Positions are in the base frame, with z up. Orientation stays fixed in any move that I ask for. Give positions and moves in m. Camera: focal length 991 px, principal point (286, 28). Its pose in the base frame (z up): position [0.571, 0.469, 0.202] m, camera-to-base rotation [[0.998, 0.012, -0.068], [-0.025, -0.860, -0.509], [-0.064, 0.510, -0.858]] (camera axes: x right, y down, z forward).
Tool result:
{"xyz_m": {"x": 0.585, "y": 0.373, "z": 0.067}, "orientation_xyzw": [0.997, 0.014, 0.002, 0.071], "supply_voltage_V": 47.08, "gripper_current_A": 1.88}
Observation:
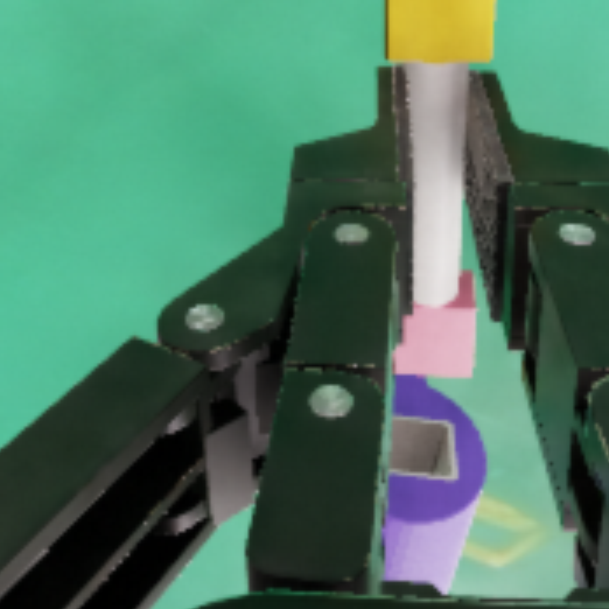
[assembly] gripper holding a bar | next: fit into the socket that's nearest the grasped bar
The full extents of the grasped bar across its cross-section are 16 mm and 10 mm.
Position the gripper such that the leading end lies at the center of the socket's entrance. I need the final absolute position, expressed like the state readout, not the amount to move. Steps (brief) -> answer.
Now at {"x": 0.585, "y": 0.373, "z": 0.067}
Move by {"x": -0.003, "y": -0.029, "z": -0.002}
x: 0.585 - 0.003 = 0.582
y: 0.373 - 0.029 = 0.344
z: 0.067 - 0.002 = 0.065
Answer: {"x": 0.582, "y": 0.344, "z": 0.065}
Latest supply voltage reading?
47.08 V
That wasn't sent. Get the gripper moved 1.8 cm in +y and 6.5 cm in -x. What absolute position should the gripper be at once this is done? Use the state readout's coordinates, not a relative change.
{"x": 0.520, "y": 0.391, "z": 0.067}
